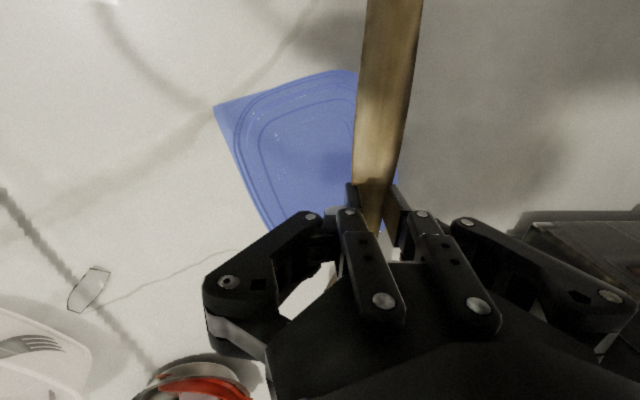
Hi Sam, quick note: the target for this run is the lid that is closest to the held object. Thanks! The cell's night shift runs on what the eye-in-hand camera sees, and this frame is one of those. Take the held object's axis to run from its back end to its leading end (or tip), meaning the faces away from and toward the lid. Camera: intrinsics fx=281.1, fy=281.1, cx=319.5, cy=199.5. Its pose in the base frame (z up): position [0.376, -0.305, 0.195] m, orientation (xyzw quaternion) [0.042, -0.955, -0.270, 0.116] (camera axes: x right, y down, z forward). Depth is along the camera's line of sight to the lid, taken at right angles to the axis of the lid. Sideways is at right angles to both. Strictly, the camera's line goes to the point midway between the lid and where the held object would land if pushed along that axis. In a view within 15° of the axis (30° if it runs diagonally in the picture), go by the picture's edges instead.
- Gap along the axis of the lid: 62.5 mm
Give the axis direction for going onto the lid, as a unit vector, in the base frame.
[0.00, 0.00, -1.00]
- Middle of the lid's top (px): (325, 180)
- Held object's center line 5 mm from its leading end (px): (371, 222)
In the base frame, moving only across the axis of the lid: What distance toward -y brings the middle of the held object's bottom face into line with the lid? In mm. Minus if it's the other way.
-6.8
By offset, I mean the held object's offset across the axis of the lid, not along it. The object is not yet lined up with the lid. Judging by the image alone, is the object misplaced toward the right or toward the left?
Toward the right
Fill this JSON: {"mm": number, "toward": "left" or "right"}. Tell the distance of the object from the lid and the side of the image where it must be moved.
{"mm": 15.6, "toward": "left"}
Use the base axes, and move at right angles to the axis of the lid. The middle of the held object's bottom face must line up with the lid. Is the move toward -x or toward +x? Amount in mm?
14.3 mm +x
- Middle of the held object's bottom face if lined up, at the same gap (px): (346, 227)
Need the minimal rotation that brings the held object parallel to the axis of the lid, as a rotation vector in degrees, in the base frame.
[-5, -13, 0]
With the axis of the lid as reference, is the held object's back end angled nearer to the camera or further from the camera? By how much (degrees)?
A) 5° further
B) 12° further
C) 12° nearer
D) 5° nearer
C
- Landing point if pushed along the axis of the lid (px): (343, 174)
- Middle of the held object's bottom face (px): (369, 218)
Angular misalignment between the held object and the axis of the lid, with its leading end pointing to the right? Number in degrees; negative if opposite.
8
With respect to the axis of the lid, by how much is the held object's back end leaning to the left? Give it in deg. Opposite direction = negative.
8
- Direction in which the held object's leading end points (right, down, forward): [0.02, -0.43, 0.90]
